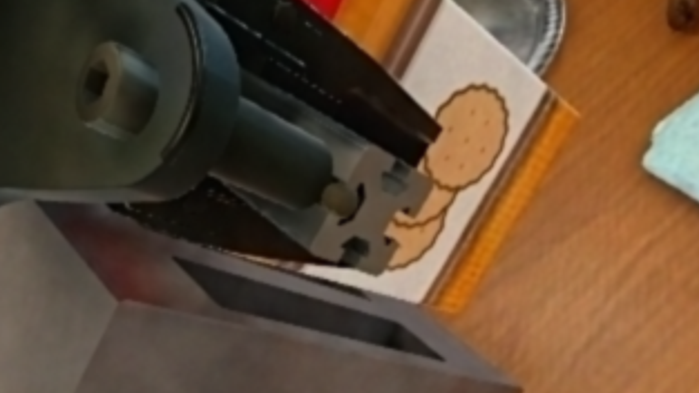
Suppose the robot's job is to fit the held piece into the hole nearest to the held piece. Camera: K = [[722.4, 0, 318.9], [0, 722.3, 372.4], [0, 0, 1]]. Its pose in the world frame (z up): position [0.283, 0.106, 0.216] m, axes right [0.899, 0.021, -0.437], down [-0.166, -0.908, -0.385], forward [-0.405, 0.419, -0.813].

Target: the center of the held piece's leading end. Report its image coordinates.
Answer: [337, 269]
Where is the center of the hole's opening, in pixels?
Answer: [329, 316]
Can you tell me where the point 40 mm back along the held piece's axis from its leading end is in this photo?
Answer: [443, 73]
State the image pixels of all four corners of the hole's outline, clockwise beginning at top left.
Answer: [168, 254], [399, 322], [448, 362], [220, 307]
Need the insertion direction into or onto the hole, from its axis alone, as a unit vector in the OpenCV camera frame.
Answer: [-0.50, 0.81, 0.30]
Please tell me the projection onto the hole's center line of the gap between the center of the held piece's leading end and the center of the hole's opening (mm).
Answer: 10.0 mm
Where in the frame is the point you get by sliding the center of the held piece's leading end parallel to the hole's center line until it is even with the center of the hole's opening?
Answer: [312, 312]
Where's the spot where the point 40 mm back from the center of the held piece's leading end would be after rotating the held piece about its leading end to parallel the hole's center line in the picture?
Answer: [450, 77]
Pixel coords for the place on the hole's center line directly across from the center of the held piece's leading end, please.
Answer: [354, 275]
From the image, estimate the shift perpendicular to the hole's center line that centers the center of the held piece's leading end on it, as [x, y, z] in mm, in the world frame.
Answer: [1.2, 1.6, -5.5]
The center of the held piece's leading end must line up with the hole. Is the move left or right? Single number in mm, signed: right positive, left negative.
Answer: 3.4
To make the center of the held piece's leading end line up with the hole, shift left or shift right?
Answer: Right
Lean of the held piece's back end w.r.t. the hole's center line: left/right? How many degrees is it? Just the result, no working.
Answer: Left, 2°
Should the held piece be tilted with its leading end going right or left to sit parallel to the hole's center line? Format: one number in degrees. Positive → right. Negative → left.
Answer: -2
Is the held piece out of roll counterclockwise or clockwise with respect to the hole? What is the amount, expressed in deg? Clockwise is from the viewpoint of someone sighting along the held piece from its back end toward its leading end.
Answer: 0°
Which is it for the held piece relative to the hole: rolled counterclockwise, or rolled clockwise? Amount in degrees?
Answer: 0°
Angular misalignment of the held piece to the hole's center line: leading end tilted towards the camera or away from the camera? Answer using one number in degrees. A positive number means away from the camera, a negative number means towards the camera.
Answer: 1
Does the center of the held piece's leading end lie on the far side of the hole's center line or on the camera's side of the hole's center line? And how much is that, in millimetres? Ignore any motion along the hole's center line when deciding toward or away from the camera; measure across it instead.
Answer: Camera's side, 4.7 mm
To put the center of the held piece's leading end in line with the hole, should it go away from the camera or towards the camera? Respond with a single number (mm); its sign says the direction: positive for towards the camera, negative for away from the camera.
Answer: -4.7
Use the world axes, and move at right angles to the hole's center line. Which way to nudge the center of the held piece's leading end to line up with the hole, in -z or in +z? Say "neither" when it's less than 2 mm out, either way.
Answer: -z
